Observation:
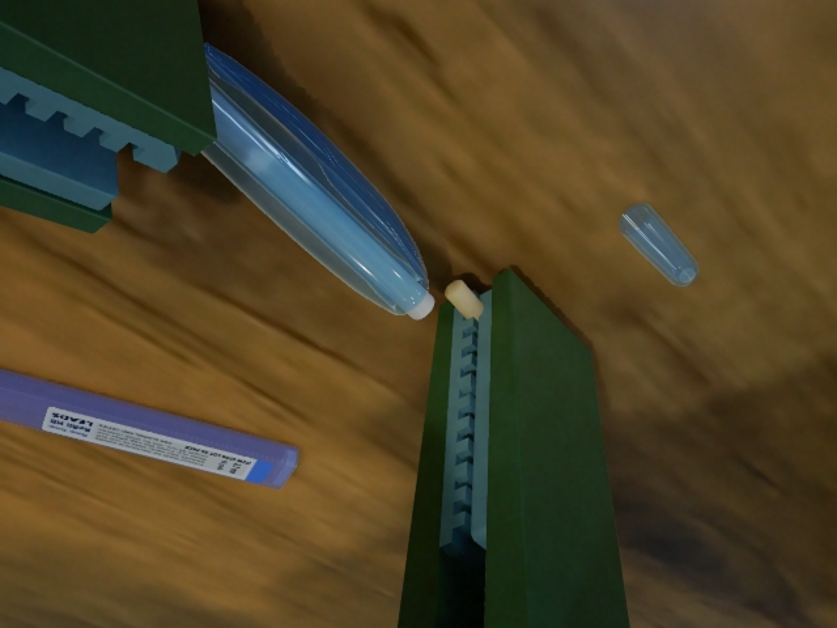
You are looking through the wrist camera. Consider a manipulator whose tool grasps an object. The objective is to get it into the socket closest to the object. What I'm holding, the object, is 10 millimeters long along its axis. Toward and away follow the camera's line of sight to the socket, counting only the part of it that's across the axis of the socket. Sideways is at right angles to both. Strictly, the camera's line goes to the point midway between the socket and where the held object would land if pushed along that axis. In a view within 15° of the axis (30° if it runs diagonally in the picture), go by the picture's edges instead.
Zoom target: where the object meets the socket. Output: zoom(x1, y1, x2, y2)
zoom(370, 170, 550, 350)
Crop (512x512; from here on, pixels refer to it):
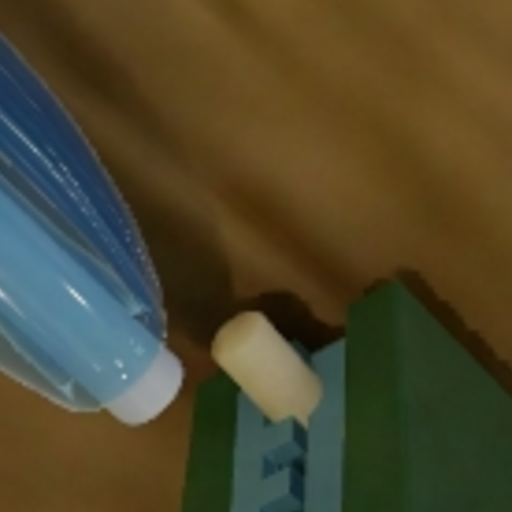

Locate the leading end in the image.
(234, 332)

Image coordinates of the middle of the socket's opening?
(151, 392)

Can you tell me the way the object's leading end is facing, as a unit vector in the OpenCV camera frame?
[-0.62, -0.65, -0.43]

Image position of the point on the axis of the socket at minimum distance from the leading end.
(221, 456)

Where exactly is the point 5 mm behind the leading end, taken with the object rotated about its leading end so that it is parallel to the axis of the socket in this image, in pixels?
(290, 385)

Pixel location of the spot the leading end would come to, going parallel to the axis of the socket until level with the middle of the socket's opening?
(167, 268)

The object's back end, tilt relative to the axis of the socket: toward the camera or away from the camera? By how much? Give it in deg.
Toward, 4°

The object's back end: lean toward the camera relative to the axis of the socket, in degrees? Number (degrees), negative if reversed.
4

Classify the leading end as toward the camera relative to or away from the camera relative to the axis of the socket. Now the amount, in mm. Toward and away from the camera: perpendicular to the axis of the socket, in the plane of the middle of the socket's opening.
Away, 8 mm
